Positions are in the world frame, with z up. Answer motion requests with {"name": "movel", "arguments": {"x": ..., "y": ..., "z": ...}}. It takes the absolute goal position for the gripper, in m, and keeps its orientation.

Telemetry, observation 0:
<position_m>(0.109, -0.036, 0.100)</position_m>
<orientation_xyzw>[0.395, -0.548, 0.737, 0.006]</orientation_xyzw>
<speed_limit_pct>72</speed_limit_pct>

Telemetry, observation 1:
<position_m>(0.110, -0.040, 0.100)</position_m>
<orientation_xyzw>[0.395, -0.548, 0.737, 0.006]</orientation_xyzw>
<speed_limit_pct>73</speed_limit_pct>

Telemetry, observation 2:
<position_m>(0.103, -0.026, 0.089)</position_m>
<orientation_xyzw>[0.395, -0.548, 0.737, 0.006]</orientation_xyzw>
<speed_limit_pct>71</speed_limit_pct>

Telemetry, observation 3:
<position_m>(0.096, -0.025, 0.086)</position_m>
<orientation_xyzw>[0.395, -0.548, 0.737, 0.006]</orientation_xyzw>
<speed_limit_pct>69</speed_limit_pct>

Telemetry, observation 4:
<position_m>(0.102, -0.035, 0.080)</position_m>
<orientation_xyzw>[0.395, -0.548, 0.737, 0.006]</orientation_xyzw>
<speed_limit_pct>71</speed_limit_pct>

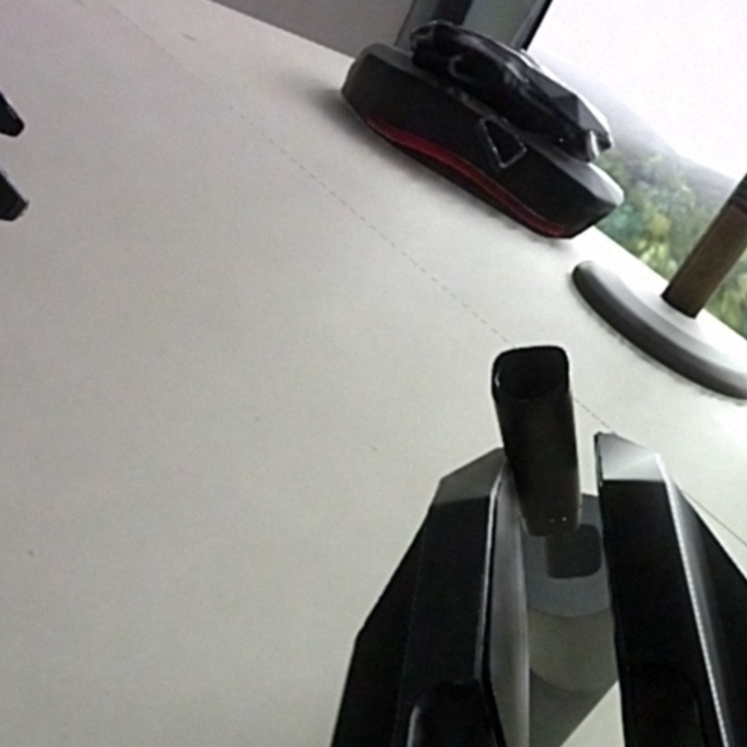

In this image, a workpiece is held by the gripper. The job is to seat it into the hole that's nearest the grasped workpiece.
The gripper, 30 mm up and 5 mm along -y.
{"name": "movel", "arguments": {"x": 0.102, "y": -0.040, "z": 0.110}}

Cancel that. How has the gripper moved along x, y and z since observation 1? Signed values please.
(-0.008, 0.005, -0.020)

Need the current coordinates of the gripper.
(0.102, -0.035, 0.080)
